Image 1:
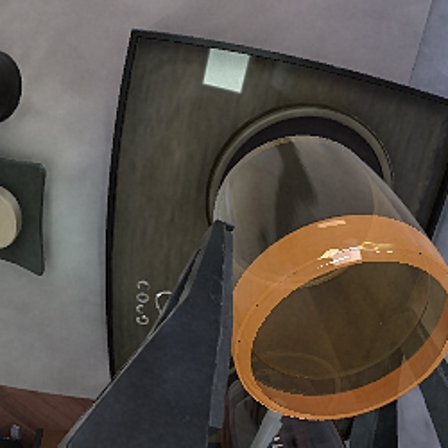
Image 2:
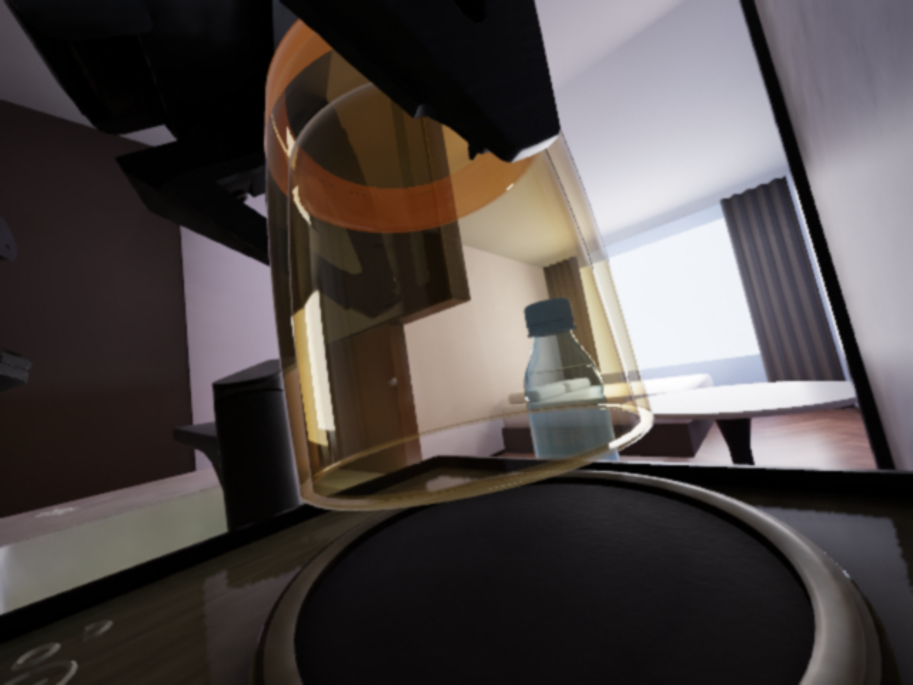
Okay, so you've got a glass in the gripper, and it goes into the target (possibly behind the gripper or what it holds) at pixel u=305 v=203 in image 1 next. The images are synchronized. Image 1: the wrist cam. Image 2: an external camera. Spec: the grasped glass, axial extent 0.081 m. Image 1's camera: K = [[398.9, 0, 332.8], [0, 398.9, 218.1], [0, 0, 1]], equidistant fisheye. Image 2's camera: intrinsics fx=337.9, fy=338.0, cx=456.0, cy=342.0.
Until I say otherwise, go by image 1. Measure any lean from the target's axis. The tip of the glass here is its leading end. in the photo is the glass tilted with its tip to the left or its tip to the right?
right

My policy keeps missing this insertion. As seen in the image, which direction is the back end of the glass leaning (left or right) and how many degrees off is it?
Left, 3 degrees

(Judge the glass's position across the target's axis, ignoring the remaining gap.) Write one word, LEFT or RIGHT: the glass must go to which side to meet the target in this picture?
RIGHT

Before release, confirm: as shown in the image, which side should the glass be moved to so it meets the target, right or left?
Right

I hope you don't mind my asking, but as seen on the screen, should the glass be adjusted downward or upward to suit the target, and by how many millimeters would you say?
Downward, 2 mm
